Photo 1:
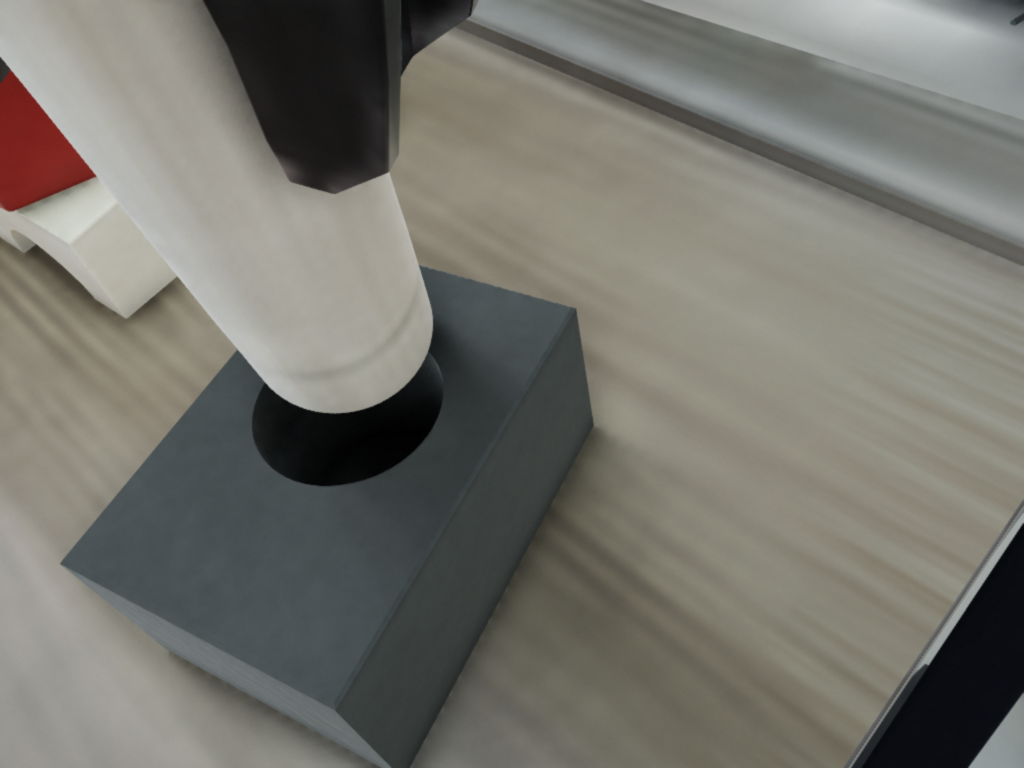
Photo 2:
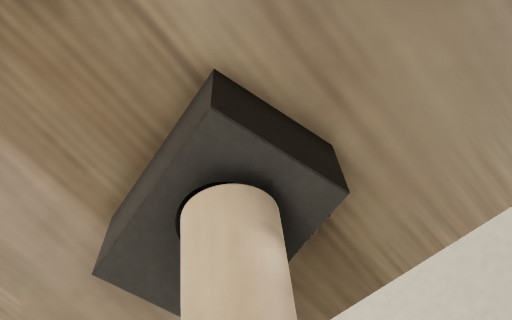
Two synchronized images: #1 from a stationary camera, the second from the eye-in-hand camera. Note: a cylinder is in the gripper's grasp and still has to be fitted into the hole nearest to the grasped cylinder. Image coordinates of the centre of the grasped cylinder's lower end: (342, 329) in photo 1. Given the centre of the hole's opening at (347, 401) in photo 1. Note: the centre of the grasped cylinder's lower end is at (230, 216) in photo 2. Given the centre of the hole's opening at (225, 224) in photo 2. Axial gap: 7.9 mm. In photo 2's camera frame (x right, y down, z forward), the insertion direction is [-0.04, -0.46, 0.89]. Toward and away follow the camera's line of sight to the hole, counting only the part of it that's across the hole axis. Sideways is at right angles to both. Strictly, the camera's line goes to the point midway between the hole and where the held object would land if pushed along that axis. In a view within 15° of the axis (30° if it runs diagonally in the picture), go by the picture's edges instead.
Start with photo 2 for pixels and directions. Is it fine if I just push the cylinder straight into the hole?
No. Tilt the cylinder's back end 4.7° to the left and 16.1° nearer to the camera, pivoting on its leading end. Move the cylinder 1.5 mm to the left and 8.5 mm further from the camera. Then guide it straight in.
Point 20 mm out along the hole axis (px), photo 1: (305, 321)
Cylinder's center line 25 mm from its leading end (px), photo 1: (301, 250)
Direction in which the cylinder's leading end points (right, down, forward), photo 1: [0.04, 0.37, 0.93]
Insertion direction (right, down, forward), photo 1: [0.16, 0.60, 0.78]
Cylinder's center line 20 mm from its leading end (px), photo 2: (235, 271)
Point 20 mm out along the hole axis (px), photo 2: (224, 263)
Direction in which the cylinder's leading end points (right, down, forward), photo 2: [-0.11, -0.69, 0.72]
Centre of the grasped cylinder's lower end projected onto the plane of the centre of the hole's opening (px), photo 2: (230, 202)
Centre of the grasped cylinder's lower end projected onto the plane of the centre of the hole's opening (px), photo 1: (356, 360)

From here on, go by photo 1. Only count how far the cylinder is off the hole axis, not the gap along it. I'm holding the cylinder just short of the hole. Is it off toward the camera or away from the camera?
It's off away from the camera.
